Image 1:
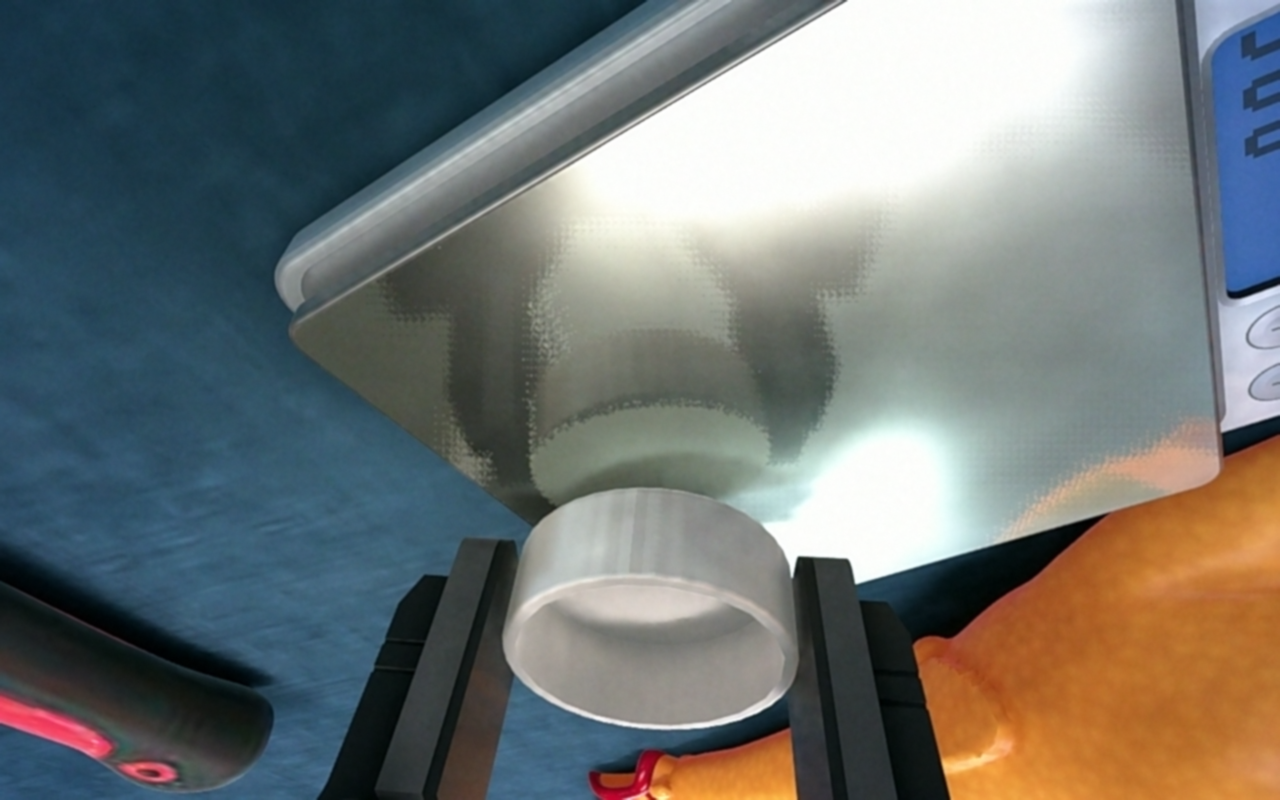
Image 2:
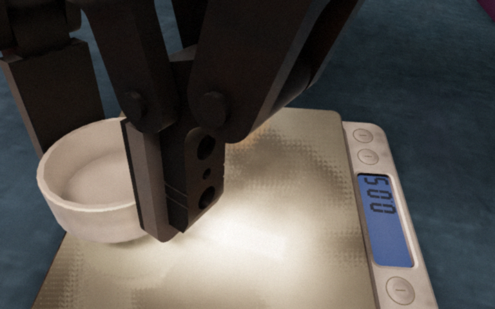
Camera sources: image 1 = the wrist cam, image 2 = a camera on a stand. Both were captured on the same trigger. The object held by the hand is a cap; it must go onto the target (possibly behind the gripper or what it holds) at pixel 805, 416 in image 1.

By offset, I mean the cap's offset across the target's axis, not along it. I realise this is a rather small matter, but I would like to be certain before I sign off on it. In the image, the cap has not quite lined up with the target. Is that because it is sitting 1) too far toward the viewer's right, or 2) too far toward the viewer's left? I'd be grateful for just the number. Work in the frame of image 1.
2
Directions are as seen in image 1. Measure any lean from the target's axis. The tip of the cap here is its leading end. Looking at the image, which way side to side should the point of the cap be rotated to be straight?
Left
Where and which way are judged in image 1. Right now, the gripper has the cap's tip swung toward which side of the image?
Right
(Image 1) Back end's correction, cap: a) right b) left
a
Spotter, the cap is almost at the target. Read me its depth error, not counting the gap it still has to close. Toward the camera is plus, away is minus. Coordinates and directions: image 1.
-21.3 mm
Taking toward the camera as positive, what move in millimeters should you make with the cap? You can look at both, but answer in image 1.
21.3 mm
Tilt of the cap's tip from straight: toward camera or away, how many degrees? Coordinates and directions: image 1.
Away, 6°
